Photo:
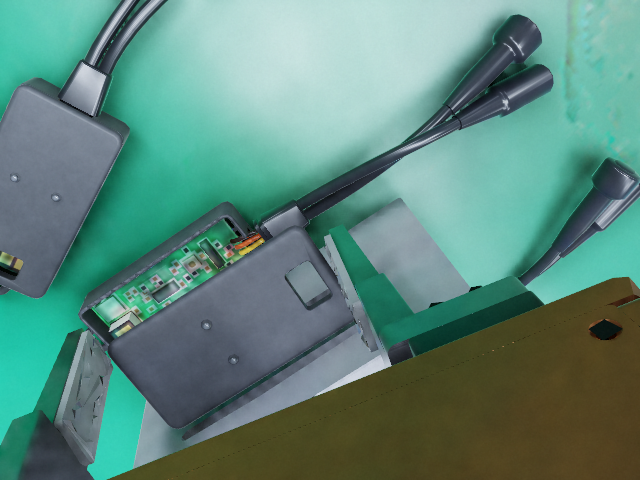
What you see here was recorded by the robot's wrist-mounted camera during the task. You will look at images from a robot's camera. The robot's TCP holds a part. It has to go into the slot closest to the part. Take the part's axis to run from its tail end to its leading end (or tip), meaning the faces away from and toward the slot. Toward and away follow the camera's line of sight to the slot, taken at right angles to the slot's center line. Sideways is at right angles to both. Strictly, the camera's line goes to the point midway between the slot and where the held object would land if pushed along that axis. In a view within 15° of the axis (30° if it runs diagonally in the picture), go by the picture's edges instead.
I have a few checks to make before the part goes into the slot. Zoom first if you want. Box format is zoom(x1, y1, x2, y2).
zoom(150, 150, 480, 480)
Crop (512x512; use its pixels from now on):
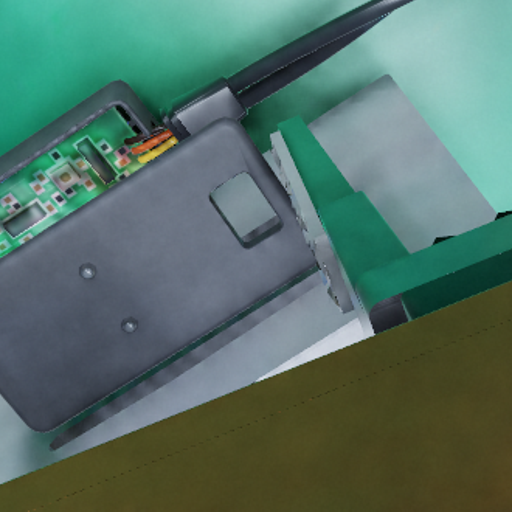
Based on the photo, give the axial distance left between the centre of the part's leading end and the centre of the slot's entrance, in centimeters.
0.27
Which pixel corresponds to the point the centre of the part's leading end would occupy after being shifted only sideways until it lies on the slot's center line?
(183, 350)
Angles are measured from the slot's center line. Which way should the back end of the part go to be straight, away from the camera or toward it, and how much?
Toward the camera, 5 degrees.
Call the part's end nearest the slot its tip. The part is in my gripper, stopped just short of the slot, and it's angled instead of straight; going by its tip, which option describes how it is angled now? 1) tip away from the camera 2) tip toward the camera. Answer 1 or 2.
2
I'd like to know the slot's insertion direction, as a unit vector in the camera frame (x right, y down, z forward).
[0.54, 0.74, 0.40]
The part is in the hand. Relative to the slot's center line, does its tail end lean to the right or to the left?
right
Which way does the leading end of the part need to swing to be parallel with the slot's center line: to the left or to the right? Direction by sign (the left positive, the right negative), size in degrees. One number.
-3
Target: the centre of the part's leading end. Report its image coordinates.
(182, 349)
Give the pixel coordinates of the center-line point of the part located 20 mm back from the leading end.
(123, 271)
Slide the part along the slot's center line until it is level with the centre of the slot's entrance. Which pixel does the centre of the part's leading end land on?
(190, 358)
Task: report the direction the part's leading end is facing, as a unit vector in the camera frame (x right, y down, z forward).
[0.53, 0.79, 0.30]
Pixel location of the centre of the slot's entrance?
(191, 359)
